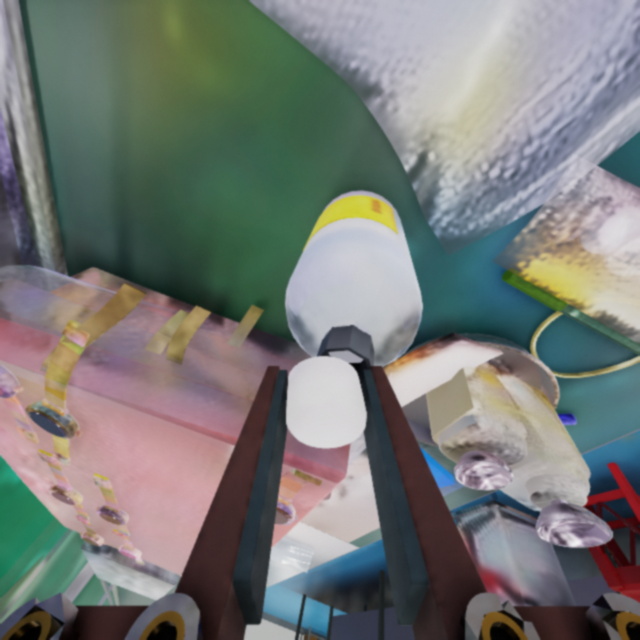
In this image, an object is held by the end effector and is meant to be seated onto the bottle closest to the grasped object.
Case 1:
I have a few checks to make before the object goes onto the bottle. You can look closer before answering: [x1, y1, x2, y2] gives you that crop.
[250, 310, 410, 470]
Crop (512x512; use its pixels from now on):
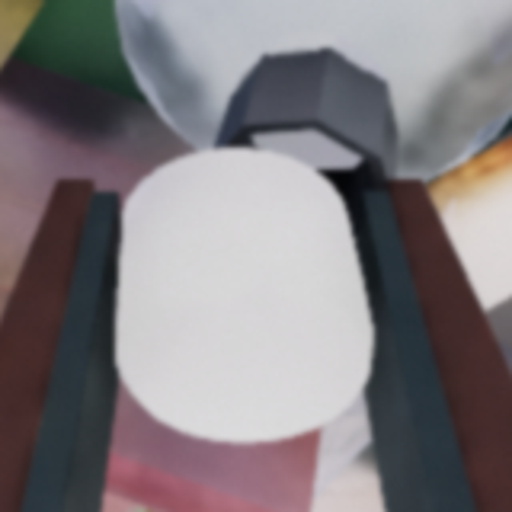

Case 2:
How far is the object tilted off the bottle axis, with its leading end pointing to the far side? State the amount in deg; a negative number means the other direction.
2

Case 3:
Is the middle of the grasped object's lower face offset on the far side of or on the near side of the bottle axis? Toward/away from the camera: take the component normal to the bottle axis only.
far side

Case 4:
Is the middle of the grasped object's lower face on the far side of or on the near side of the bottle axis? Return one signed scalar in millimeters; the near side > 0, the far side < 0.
-4.0

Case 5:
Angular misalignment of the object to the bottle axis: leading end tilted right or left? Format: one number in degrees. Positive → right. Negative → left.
-12

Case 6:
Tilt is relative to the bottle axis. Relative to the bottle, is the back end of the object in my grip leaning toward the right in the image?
Yes
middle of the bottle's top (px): [298, 191]
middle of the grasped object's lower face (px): [234, 234]
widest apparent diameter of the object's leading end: 228 px
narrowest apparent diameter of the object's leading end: 160 px
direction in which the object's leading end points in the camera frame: [-0.01, -0.56, 0.83]
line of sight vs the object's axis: 47 degrees
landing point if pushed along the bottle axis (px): [243, 201]
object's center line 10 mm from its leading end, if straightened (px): [217, 299]
